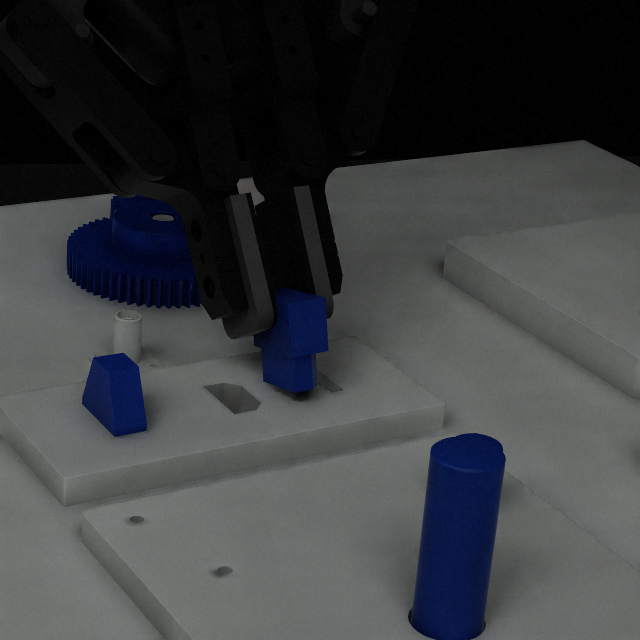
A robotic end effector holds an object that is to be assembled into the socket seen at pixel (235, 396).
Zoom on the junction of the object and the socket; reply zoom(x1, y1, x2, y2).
zoom(150, 190, 440, 480)
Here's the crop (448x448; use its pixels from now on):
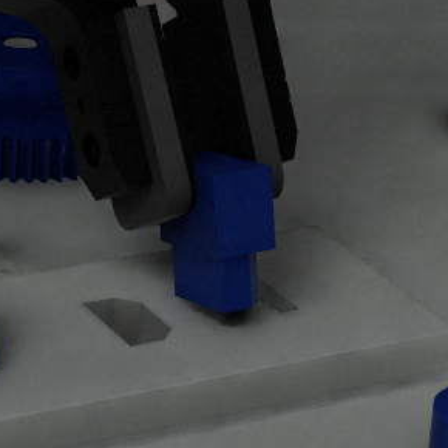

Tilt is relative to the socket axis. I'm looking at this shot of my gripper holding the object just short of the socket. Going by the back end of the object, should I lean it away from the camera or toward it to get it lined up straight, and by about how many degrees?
Toward the camera, 11°

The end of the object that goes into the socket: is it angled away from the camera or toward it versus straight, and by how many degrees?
Toward the camera, 11°

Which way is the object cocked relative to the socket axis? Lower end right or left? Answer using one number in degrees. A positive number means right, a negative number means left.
8

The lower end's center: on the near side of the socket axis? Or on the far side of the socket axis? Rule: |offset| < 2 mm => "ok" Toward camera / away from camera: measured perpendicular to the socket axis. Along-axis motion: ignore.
far side
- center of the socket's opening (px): [131, 319]
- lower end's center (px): [221, 300]
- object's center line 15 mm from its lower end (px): [216, 219]
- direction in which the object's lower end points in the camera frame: [0.06, 0.98, 0.20]
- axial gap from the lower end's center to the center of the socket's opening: 3 mm
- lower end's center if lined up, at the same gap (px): [132, 306]
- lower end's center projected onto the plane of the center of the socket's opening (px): [220, 313]
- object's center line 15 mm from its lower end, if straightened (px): [226, 224]
